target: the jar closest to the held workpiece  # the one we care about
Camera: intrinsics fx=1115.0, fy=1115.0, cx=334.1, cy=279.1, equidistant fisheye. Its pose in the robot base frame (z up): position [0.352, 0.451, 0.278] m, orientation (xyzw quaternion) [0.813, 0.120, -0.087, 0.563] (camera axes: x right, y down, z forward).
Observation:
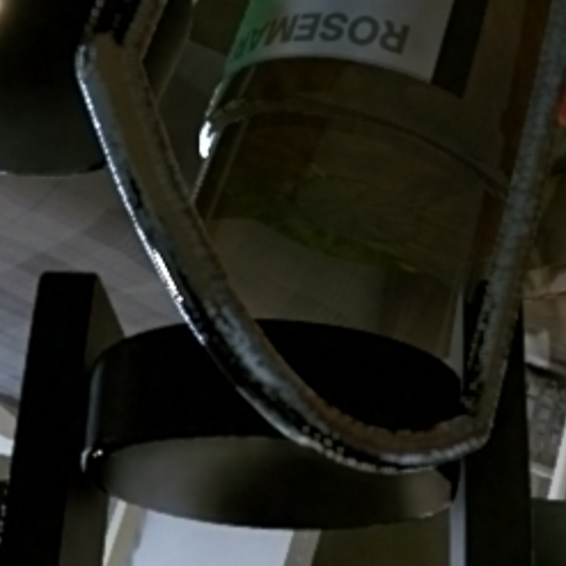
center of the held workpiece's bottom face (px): [277, 390]
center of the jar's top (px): [352, 206]
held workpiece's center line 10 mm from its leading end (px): [273, 470]
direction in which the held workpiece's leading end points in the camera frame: [0.03, -0.90, 0.43]
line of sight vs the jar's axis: 66°
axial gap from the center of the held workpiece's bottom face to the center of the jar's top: 26 mm
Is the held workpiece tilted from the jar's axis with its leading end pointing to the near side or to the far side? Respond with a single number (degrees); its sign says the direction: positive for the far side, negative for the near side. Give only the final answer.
+6
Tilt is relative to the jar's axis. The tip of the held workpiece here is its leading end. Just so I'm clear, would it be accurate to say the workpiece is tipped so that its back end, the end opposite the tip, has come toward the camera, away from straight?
Yes
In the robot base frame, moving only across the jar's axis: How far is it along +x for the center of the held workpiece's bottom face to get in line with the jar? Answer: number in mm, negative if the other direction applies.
+2
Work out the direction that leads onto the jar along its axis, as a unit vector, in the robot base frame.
[0.00, 0.00, -1.00]
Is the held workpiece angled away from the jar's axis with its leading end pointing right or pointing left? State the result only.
left
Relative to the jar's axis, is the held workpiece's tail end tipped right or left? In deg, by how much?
right, 13°
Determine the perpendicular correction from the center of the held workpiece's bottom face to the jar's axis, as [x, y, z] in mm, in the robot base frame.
[2.1, 0.0, 0.0]
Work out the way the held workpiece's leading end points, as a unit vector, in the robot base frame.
[-0.23, -0.09, -0.97]
